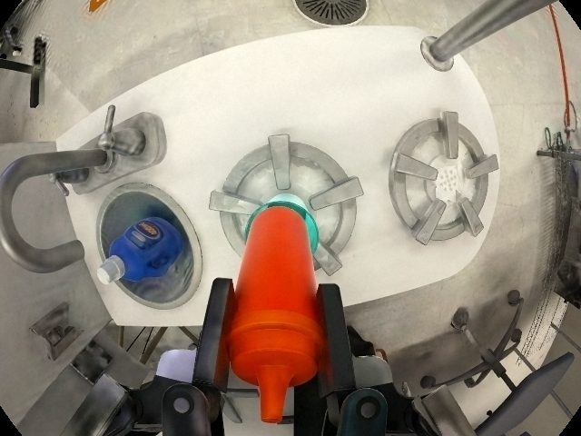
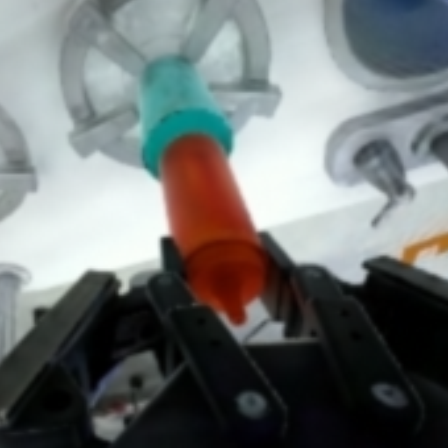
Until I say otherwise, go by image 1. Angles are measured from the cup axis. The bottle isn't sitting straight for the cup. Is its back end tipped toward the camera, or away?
Away
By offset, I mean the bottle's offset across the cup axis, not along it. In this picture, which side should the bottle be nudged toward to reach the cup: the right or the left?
It should be nudged toward the right.
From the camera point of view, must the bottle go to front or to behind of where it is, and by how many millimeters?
To behind, 5.1 mm
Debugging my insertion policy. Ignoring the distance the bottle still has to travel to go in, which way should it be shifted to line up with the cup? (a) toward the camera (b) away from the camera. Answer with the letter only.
b
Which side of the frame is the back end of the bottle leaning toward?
Right
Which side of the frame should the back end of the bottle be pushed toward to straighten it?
Left
